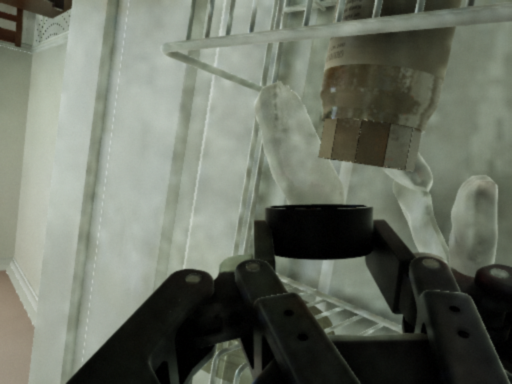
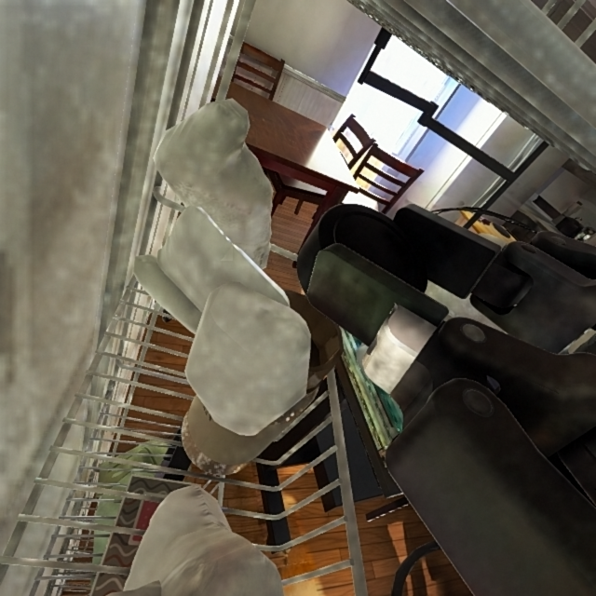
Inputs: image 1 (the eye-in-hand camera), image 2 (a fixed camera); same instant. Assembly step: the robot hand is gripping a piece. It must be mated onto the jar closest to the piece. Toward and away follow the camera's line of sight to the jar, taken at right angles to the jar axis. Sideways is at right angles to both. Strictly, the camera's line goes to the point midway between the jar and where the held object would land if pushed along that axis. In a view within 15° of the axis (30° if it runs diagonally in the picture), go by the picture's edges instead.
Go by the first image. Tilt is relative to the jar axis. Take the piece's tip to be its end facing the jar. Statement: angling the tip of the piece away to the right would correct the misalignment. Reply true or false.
true
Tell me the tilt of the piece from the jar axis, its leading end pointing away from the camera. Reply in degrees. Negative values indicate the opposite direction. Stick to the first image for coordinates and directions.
+3.6
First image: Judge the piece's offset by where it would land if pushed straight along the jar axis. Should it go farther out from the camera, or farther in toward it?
Farther out from the camera, 4.3 mm.
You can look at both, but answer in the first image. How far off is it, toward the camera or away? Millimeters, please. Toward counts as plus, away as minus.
+4.3 mm
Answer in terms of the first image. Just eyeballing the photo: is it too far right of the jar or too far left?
It's too far left.
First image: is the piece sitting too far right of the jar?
no
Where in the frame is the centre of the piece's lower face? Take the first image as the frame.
[317, 206]
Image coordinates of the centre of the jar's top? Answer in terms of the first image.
[364, 164]
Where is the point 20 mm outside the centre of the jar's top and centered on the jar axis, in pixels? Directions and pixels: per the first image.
[355, 211]
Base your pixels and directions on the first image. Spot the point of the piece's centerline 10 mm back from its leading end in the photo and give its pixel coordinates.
[318, 230]
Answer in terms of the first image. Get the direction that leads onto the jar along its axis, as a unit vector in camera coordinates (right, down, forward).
[0.15, -0.98, -0.11]
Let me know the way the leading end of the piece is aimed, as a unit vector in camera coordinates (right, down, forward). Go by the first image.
[-0.02, -1.00, -0.01]
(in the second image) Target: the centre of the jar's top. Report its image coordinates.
[300, 327]
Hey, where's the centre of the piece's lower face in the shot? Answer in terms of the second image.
[348, 280]
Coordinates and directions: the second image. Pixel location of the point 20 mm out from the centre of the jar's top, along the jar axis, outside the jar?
[325, 293]
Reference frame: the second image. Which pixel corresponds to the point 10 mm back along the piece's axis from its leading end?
[363, 264]
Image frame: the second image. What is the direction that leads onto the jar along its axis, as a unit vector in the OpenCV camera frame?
[-0.44, 0.65, 0.62]
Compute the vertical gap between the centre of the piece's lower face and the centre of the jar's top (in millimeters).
20.3
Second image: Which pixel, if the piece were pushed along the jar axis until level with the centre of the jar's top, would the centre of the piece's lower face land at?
[323, 313]
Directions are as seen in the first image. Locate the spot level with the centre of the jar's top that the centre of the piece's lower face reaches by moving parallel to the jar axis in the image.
[326, 158]
